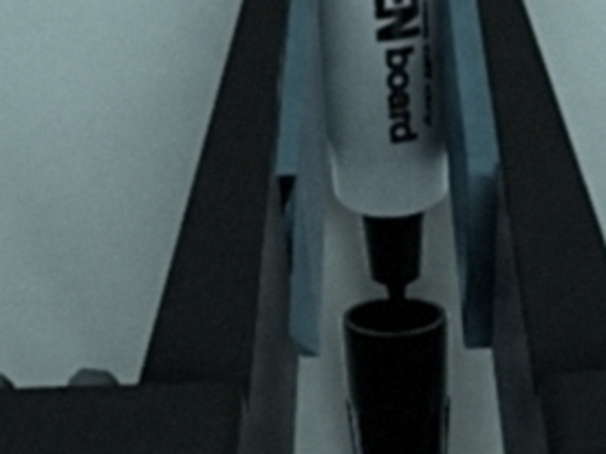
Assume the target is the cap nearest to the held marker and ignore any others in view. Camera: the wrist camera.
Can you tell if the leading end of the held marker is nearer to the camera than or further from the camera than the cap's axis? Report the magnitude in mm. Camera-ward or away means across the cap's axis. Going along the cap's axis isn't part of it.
nearer, 0.3 mm
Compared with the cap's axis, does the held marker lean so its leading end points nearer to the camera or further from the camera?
further
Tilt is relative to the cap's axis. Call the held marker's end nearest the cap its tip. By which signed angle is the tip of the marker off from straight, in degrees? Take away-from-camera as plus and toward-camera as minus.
+16°
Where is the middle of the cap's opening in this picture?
(394, 315)
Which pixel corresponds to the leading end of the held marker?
(397, 303)
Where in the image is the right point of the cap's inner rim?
(440, 313)
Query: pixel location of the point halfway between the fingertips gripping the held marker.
(383, 42)
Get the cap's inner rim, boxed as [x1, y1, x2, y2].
[348, 298, 440, 332]
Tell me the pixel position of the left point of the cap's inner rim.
(348, 316)
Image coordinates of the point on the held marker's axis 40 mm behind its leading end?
(383, 54)
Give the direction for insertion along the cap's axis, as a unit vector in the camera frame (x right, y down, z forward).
[0.05, 0.99, 0.16]
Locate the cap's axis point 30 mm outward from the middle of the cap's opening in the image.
(385, 114)
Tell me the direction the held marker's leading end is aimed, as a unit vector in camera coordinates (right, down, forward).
[0.06, 0.90, 0.43]
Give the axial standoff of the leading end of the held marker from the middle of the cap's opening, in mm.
1.9 mm
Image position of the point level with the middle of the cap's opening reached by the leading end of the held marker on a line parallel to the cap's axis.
(397, 315)
